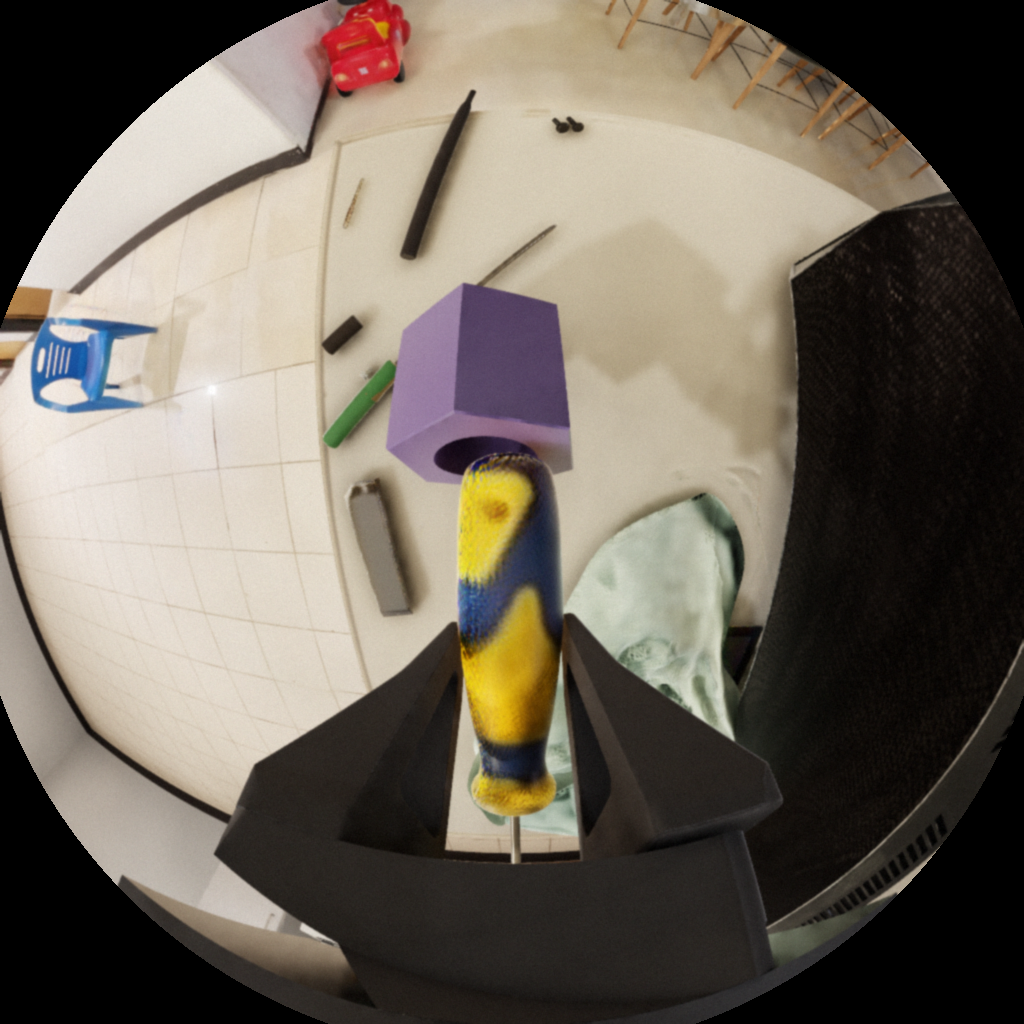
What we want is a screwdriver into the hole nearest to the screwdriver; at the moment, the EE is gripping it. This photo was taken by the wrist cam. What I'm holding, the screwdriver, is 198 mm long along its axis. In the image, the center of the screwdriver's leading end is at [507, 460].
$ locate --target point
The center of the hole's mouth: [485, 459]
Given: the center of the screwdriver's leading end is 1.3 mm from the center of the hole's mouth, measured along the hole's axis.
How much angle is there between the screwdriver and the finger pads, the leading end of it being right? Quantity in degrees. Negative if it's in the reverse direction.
-1
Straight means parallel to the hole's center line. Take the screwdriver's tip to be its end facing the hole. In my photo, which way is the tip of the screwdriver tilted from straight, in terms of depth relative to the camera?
Toward the camera
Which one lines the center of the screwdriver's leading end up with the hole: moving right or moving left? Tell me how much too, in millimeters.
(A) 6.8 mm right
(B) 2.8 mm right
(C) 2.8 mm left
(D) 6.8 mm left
D
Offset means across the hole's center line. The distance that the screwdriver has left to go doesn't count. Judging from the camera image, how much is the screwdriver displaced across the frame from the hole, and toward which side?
6.8 mm toward the right
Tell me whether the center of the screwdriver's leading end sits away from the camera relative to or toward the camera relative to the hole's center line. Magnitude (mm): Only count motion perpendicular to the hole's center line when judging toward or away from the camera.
Toward, 2.4 mm
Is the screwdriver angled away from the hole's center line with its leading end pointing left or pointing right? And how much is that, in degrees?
0°
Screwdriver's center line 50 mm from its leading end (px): [511, 628]
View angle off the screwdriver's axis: 72°
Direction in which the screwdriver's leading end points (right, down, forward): [-0.02, -0.98, 0.17]
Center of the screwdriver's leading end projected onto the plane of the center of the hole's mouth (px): [507, 456]
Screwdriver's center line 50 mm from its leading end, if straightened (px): [510, 629]
